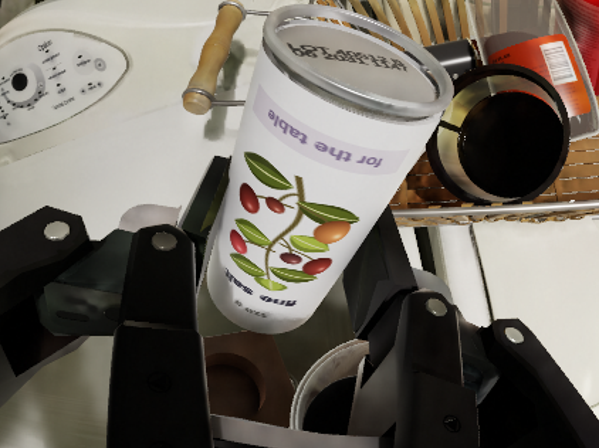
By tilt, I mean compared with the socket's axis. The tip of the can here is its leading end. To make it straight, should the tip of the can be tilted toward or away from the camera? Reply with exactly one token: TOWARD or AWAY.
TOWARD
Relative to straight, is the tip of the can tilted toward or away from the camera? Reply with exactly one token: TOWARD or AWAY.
AWAY
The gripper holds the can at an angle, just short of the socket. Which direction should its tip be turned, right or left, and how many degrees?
Right, 2 degrees
